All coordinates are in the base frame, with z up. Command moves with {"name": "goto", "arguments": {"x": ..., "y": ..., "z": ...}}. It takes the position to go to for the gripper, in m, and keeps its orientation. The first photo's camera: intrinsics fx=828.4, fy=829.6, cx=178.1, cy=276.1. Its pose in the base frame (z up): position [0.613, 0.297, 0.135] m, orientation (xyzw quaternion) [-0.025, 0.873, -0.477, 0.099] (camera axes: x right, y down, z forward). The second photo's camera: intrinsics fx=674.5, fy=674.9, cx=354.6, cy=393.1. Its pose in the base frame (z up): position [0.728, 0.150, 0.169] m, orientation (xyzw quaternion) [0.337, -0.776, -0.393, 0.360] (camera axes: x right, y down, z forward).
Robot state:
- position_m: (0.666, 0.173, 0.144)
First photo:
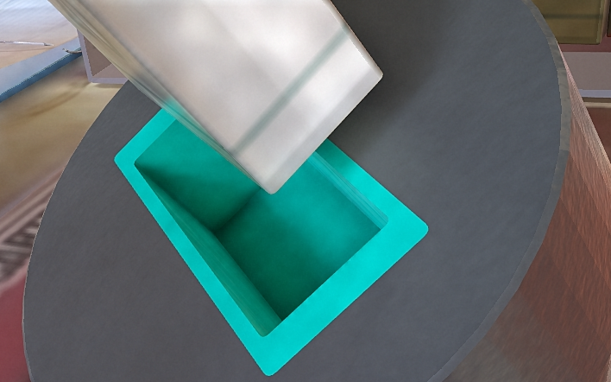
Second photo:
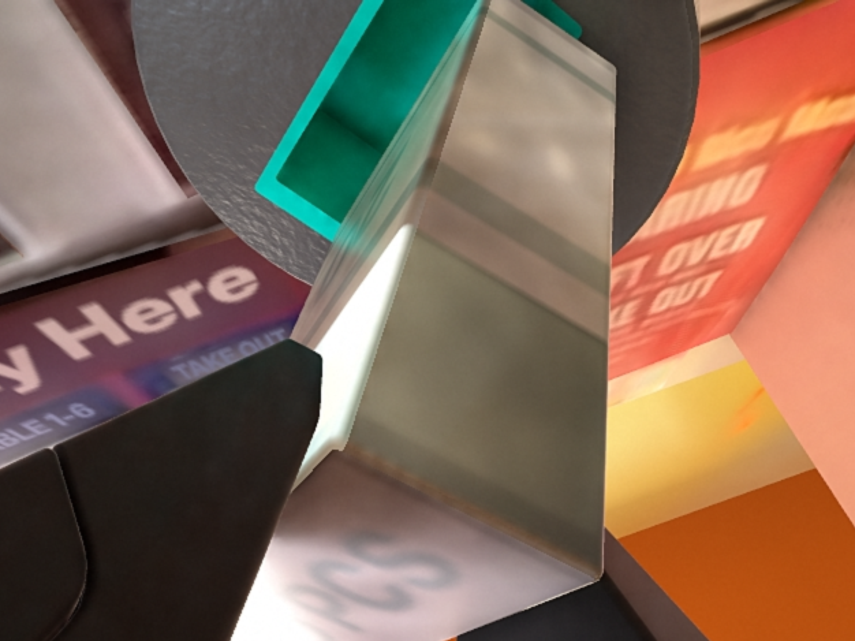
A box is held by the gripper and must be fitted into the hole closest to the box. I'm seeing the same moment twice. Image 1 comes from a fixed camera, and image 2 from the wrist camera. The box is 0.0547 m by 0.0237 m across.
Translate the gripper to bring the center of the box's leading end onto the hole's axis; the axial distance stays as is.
{"name": "goto", "arguments": {"x": 0.671, "y": 0.184, "z": 0.136}}
